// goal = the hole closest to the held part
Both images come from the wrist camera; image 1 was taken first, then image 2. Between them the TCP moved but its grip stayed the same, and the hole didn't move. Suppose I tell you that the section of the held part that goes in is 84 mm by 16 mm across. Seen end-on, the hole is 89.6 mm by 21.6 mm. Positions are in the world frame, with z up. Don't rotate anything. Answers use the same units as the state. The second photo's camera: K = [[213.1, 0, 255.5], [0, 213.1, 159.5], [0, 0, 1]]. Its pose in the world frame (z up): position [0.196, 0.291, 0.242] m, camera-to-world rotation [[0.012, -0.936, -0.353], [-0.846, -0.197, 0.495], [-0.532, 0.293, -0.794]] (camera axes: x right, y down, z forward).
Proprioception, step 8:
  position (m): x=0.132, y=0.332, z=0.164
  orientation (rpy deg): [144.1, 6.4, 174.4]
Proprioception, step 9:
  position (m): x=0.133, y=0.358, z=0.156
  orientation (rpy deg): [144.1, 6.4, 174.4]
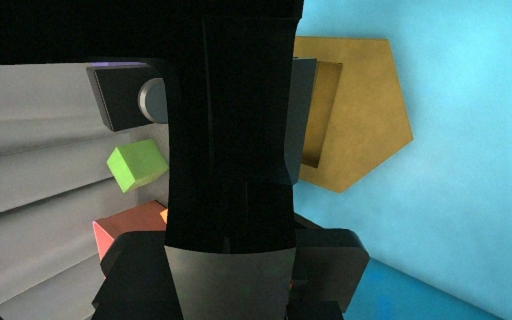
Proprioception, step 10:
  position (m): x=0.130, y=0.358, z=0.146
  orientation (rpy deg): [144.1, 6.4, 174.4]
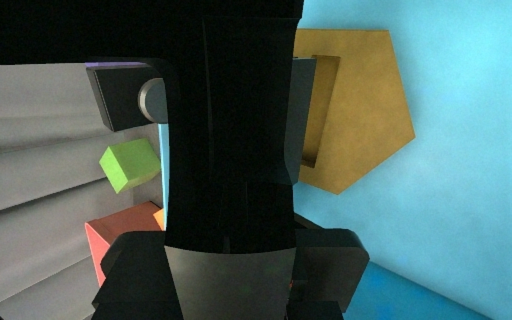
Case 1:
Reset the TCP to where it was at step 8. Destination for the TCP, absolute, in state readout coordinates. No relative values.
x=0.132, y=0.332, z=0.164
